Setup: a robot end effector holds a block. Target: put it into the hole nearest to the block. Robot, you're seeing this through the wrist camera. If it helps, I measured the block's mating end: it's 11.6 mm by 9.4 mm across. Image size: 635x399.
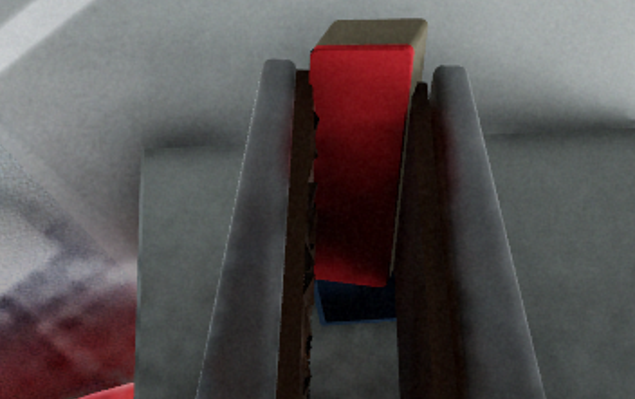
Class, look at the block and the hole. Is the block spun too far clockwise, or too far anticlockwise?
clockwise
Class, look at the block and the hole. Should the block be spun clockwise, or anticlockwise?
anticlockwise
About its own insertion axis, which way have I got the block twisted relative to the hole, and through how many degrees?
Clockwise, through 24 degrees.
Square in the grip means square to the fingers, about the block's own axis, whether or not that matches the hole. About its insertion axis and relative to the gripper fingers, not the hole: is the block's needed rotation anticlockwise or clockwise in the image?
anticlockwise
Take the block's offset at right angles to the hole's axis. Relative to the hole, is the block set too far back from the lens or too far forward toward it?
Too far forward toward the lens, 5 mm.
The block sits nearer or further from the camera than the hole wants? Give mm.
Nearer, 5 mm.
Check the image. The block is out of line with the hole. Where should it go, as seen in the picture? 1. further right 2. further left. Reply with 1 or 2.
1
